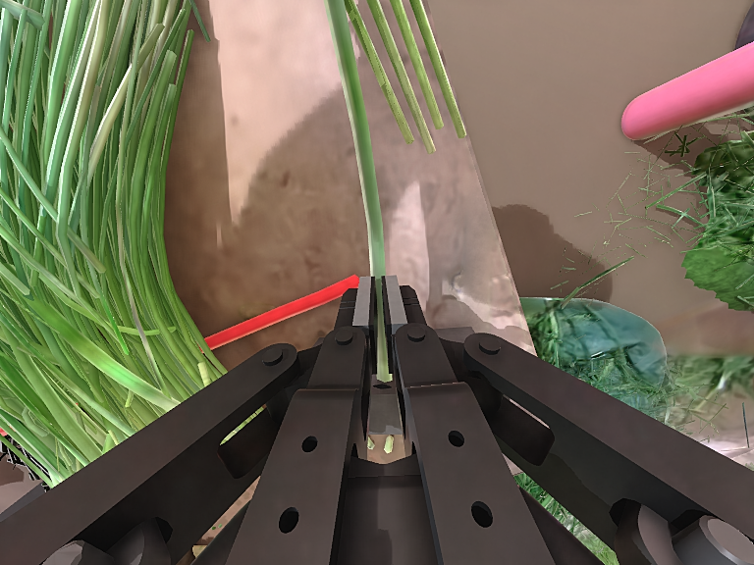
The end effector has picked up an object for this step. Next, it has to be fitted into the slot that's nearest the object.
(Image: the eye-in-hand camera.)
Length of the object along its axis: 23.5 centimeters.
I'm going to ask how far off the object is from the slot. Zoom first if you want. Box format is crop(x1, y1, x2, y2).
crop(340, 320, 440, 420)
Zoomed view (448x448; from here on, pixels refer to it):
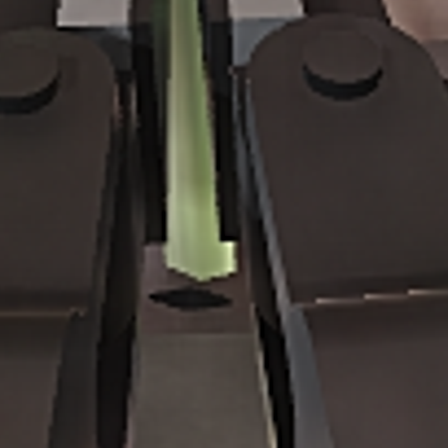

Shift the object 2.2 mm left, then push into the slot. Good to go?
Yes. It's already straight, so go ahead.

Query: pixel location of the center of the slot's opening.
(190, 298)

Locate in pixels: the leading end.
(206, 280)

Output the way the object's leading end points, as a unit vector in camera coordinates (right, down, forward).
[0.16, 0.96, 0.23]

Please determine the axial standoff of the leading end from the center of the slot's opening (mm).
1.8

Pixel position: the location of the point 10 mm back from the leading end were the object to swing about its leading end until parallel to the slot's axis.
(194, 205)

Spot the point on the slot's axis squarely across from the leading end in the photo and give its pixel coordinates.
(187, 285)

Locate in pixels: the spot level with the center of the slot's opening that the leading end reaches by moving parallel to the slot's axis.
(208, 293)
